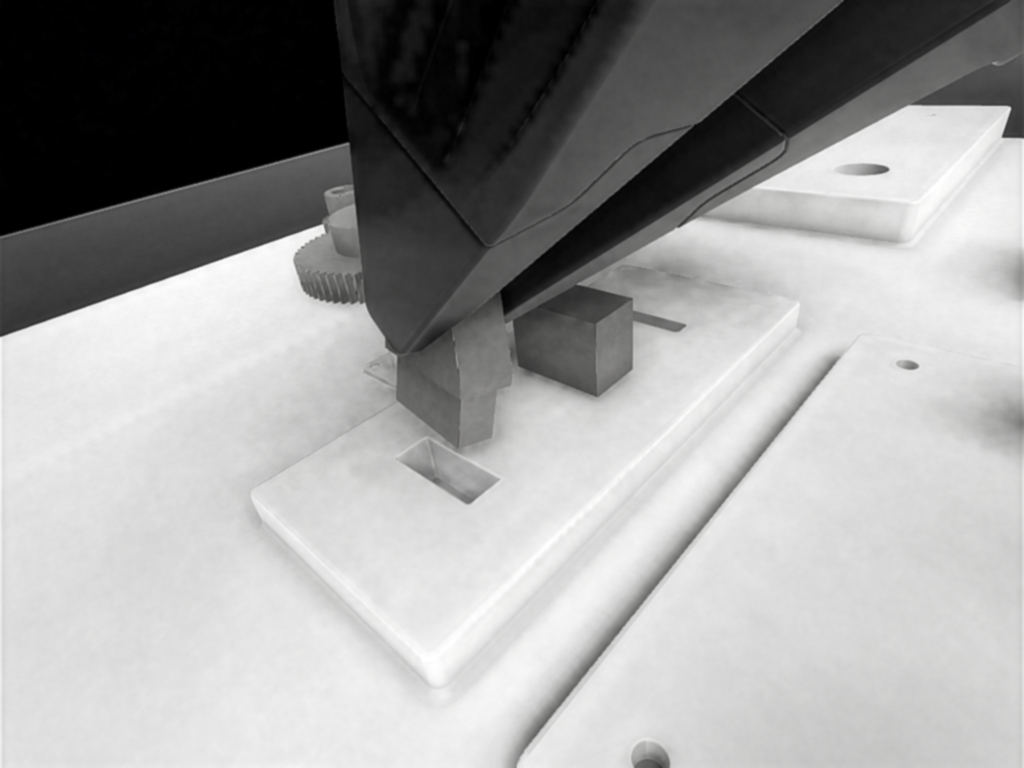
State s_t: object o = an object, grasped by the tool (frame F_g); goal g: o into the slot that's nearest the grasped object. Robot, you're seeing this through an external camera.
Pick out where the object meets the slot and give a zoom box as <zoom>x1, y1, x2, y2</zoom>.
<zoom>300, 200, 600, 500</zoom>
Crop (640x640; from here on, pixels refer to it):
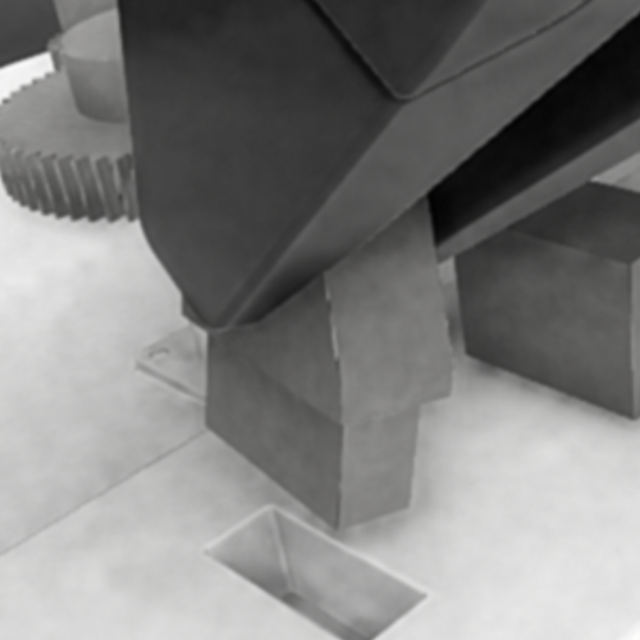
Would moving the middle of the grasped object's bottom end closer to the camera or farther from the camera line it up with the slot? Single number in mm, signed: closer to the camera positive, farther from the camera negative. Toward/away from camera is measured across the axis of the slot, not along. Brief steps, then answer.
Bottom at [303, 464], slot at [310, 570]
Gap along the axis ≈ 9.6 mm
Pushed straight in, it lands at [324, 558]
Its miss has a component of 8.3 px farther from the camera
Scale that way ≈ 7.86 px/mm
Offset = 8.3 / 7.86 = 1.1 mm
Answer: 1.1
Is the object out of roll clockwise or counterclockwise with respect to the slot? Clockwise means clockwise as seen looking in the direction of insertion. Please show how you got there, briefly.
Across its bottom, its midline runs from [266, 475] to [338, 454]
Matched to the slot, that would run from [269, 477] to [335, 452]
So it's rolled about 7° clockwise
Answer: clockwise
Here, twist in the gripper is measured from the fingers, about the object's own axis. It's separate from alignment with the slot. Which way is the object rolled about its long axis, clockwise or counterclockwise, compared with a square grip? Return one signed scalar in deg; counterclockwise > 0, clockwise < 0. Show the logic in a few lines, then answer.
Across its bottom, its midline runs from [266, 475] to [338, 454]
Square in the fingers, that would run from [268, 476] to [335, 453]
So it's rolled about 6° clockwise
Answer: -6
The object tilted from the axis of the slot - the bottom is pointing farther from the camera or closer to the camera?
closer
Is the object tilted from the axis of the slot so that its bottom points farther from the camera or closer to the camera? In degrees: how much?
closer, 5°
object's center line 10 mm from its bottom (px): [310, 346]
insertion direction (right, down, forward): [0.11, 0.83, 0.54]
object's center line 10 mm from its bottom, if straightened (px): [278, 355]
